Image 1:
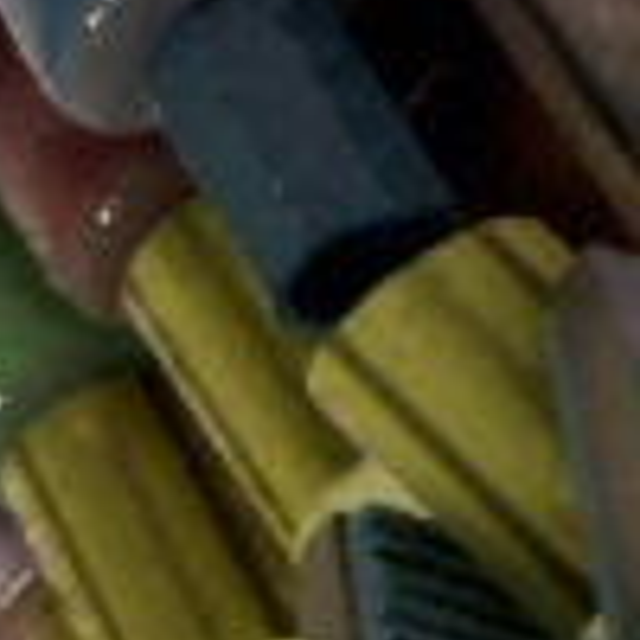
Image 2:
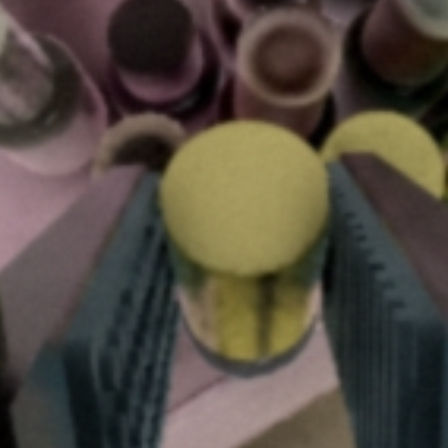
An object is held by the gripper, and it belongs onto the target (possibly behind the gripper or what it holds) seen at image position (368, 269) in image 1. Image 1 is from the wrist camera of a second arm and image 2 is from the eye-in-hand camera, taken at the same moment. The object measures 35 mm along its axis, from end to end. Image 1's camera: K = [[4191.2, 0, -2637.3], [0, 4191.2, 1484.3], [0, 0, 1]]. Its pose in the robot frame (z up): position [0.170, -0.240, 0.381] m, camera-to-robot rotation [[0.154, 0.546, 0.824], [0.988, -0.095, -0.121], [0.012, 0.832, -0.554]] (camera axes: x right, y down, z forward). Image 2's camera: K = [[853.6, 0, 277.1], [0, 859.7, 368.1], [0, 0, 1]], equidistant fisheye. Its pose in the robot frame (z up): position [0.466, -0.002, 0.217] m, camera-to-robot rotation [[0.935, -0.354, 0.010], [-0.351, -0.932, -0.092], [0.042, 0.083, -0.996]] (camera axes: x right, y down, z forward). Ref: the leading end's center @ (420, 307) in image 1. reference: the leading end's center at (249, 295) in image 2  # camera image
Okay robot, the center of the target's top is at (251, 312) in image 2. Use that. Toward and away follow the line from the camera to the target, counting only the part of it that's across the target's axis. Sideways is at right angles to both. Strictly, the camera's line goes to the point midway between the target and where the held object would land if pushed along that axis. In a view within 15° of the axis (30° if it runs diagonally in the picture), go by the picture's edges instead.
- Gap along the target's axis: 5.0 mm
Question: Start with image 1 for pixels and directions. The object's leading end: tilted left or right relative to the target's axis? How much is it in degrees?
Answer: Left, 11°
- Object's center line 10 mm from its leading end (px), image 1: (497, 382)
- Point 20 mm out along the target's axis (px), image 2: (253, 314)
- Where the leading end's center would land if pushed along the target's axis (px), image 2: (248, 295)
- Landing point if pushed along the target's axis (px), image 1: (397, 270)
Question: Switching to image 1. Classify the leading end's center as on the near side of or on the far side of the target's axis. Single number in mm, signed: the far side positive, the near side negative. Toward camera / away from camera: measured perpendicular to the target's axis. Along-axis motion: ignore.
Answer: 2.1
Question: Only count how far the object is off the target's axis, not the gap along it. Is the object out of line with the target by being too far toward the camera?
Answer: No
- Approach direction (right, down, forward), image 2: [-0.04, -0.08, 1.00]
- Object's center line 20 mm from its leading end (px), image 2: (247, 244)
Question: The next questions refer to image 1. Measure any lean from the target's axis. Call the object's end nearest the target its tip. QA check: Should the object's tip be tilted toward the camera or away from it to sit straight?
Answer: The tip should be tilted 16° away from the camera.
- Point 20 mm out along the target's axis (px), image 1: (461, 421)
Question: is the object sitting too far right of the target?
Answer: yes
